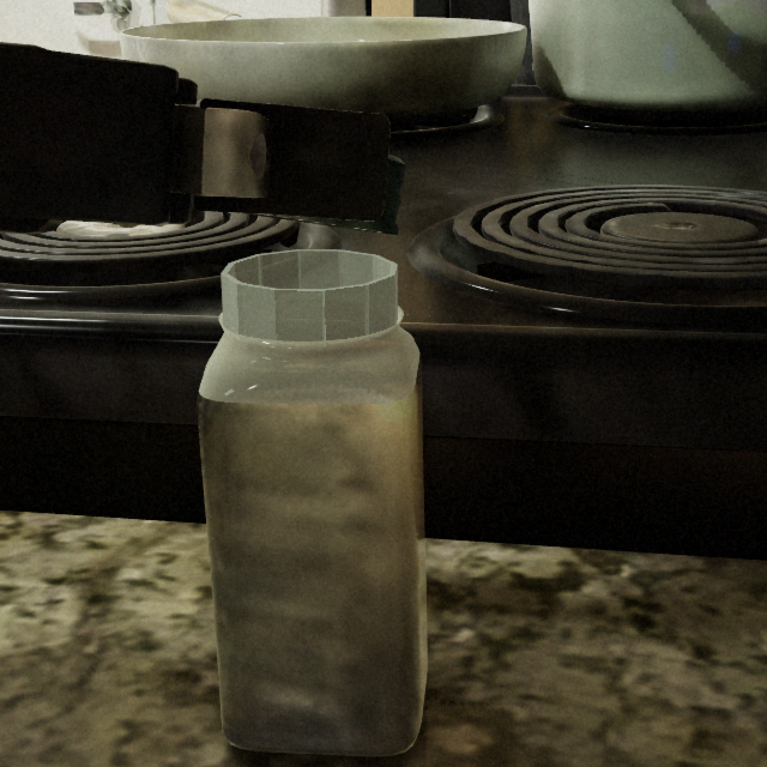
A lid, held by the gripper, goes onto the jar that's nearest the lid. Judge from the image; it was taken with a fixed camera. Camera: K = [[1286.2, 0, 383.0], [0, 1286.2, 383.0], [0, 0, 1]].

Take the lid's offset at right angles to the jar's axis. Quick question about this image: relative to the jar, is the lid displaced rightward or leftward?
It's displaced leftward.
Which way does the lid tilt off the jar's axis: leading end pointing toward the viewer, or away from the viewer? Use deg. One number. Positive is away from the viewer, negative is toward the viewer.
-12
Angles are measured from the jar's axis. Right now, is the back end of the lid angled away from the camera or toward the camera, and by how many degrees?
Away from the camera, 12 degrees
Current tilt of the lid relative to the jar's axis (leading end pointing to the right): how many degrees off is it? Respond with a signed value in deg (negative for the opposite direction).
-10
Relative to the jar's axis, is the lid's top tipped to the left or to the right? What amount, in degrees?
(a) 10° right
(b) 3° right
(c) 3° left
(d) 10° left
a
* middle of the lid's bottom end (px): x=295, y=220
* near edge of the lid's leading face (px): x=298, y=220
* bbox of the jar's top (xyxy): [222, 249, 397, 290]
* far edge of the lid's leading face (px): x=292, y=221
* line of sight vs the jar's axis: 76°
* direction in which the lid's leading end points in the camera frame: [-0.15, 0.98, 0.11]
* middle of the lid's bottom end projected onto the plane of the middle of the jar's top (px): x=296, y=269
